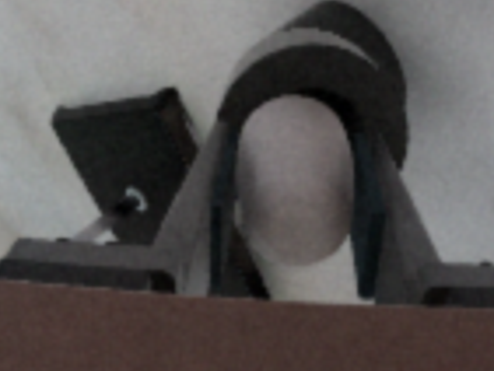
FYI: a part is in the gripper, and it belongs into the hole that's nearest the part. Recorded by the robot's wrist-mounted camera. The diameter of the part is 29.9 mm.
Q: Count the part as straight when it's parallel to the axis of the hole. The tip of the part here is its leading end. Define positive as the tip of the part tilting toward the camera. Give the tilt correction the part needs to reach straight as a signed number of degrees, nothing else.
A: -6.8

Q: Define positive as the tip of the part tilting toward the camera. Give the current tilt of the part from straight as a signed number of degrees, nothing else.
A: 6.8

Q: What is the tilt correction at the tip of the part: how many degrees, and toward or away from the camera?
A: 6.8° away from the camera

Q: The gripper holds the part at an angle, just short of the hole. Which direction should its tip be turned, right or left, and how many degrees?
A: Left, 2.7 degrees

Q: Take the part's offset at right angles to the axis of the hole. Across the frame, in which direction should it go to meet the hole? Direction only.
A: right

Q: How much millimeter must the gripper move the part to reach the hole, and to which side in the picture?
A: 5.4 mm to the right

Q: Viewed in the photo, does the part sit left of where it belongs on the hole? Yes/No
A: Yes
